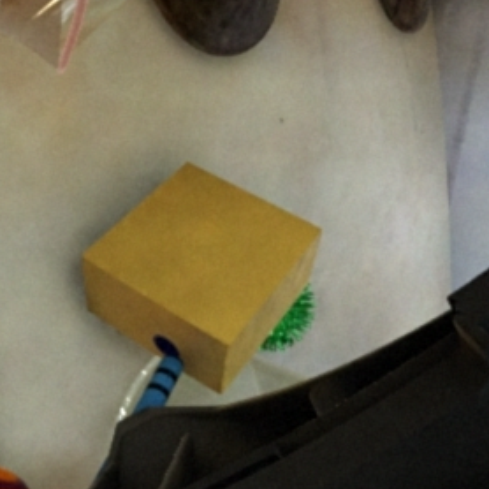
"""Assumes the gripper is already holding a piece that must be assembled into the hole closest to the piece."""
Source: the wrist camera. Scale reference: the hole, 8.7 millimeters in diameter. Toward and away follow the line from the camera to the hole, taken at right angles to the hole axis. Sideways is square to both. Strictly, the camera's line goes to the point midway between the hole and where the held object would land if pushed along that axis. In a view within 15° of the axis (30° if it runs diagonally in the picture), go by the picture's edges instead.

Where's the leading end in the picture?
[173, 361]
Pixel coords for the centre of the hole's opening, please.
[166, 347]
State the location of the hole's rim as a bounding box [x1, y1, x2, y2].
[155, 337, 177, 356]
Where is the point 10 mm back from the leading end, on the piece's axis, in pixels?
[162, 382]
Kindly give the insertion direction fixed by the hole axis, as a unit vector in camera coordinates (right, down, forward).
[0.58, -0.49, 0.65]
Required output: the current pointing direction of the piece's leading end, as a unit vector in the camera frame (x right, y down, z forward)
[0.34, -0.44, 0.83]
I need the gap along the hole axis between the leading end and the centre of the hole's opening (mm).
1
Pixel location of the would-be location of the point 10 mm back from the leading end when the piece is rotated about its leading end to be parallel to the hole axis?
[155, 381]
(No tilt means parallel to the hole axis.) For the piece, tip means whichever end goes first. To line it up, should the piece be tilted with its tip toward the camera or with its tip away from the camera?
Tilt it 14° with its tip toward the camera.
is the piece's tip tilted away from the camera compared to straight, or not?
yes
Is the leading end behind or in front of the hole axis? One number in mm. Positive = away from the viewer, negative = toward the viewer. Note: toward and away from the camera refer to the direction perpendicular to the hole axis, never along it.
+1
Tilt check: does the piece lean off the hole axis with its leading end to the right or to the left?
Left
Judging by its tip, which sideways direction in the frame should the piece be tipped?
Right
